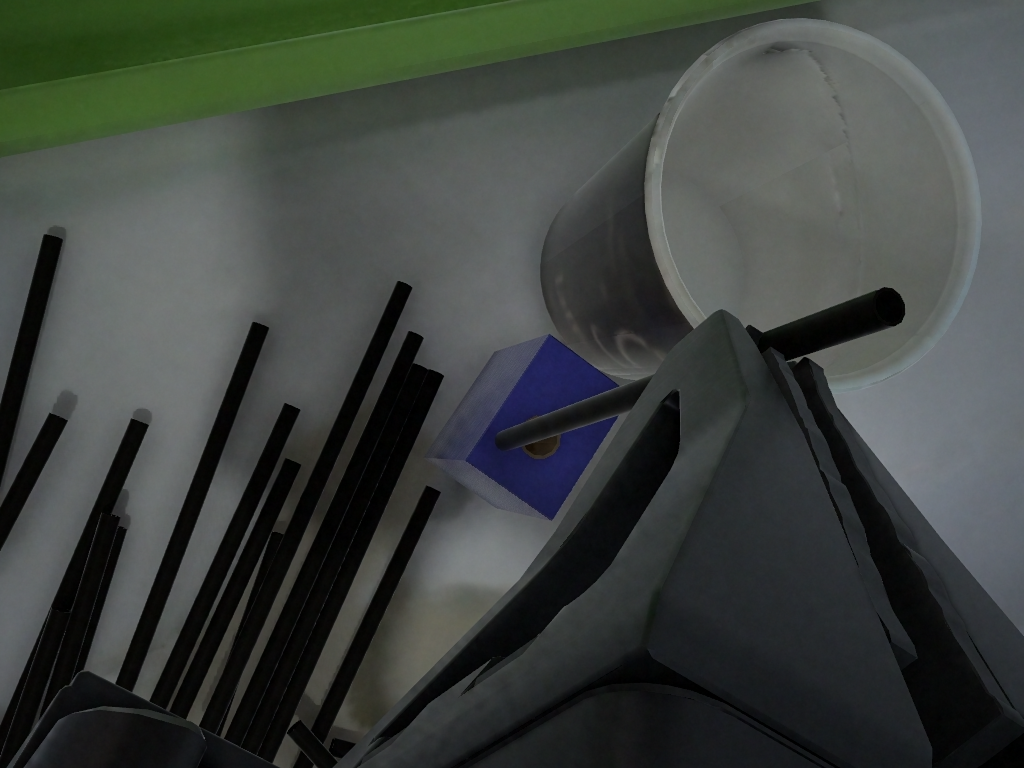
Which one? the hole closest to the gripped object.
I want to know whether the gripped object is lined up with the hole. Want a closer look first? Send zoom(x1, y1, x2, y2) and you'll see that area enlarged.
zoom(420, 330, 620, 530)
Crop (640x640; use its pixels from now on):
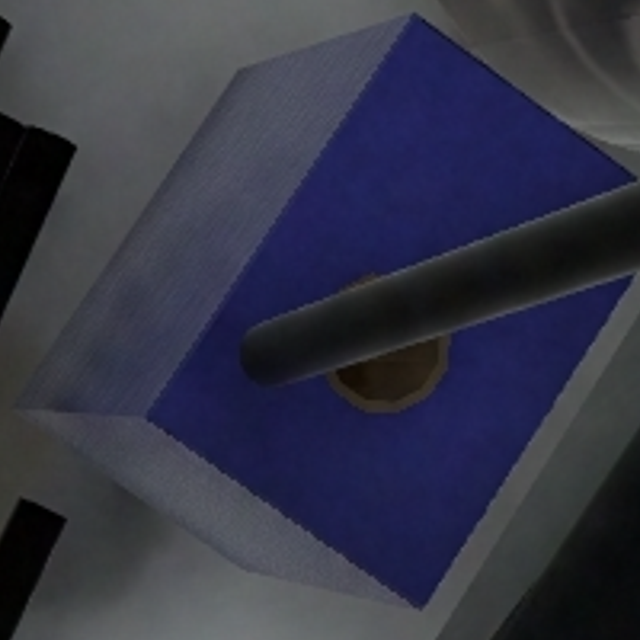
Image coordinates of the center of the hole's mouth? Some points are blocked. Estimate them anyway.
(384, 343)
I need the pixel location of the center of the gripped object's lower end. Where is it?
(270, 355)
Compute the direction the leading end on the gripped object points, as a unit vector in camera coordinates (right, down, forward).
[-0.36, 0.17, 0.92]
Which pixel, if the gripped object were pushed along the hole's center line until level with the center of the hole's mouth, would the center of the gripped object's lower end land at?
(260, 355)
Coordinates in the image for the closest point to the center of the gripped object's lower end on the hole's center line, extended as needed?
(395, 343)
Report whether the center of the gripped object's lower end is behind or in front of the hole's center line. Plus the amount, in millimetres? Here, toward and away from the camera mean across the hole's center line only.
in front, 8.4 mm
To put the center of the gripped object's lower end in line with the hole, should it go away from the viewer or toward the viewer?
away
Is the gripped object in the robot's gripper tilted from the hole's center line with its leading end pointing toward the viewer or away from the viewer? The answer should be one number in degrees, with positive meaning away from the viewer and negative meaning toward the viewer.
-5
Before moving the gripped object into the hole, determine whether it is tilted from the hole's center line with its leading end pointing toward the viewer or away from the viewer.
toward
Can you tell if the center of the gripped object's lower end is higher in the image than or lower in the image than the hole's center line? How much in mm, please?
lower, 0.7 mm
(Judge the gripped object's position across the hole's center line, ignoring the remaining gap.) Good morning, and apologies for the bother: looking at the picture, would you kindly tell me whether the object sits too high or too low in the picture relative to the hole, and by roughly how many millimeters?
Too low, by 0.7 mm
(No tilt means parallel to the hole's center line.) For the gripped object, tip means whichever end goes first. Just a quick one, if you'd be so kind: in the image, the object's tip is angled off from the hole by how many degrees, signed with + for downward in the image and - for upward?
+7°
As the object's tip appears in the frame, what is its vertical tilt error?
Tip tilted down
